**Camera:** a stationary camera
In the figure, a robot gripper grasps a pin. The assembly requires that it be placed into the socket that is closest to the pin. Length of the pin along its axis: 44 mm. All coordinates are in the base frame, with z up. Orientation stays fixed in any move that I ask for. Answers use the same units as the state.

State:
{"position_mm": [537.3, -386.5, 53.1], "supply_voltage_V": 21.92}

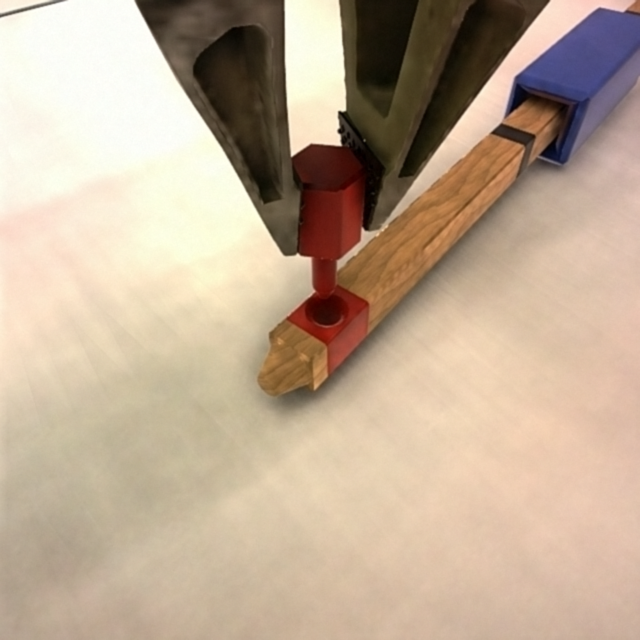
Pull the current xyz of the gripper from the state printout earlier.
[537.3, -386.5, 53.1]
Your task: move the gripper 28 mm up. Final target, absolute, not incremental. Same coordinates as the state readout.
[537.3, -386.5, 81.1]
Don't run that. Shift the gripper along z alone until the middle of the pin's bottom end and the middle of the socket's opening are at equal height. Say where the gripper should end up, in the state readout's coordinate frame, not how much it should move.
[537.3, -386.5, 50.4]
